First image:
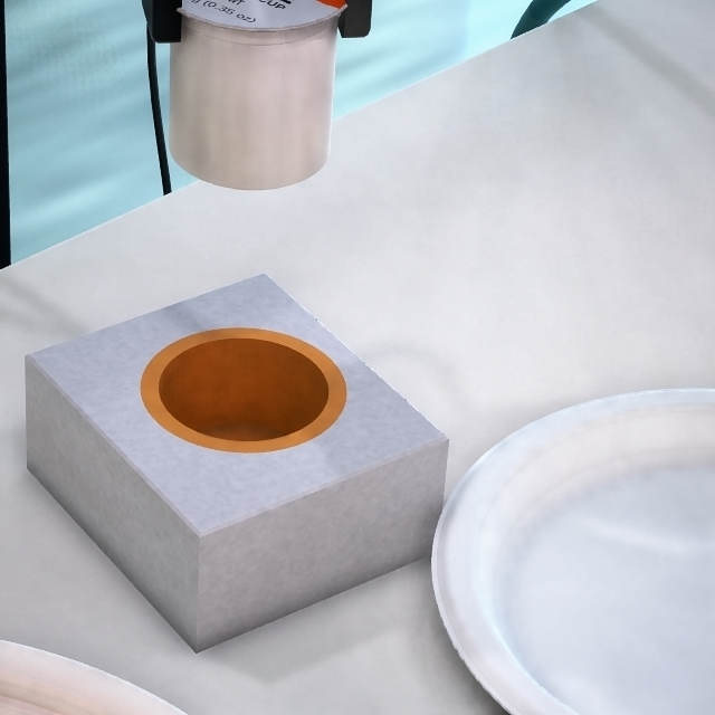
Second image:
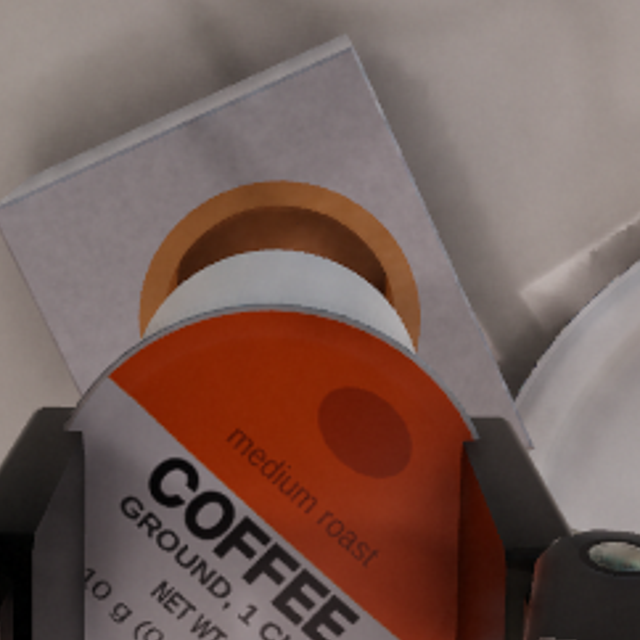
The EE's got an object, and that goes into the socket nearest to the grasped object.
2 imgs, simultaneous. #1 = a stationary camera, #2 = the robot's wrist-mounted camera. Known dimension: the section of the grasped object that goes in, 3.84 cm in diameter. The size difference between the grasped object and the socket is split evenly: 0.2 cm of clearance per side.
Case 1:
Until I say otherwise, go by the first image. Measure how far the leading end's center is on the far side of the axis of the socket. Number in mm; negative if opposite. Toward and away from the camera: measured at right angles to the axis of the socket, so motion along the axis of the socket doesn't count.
8.5

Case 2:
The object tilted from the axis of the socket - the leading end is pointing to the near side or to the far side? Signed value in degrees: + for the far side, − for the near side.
-1

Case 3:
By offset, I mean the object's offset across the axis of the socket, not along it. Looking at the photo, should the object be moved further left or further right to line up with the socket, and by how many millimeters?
Further right, 1.1 mm

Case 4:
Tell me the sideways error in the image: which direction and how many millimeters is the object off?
Left, 1.1 mm
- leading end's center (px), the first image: [249, 150]
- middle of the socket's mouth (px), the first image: [243, 388]
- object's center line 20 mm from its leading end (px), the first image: [252, 76]
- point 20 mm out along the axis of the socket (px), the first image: [246, 323]
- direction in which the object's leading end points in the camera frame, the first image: [-0.06, 0.81, 0.58]
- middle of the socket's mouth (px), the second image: [279, 319]
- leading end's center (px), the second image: [276, 389]
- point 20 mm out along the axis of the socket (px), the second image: [278, 352]
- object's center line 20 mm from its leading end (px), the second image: [273, 441]
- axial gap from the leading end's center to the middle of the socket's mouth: 64.5 mm
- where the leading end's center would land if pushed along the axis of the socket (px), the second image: [282, 273]
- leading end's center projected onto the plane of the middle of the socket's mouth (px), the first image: [240, 367]
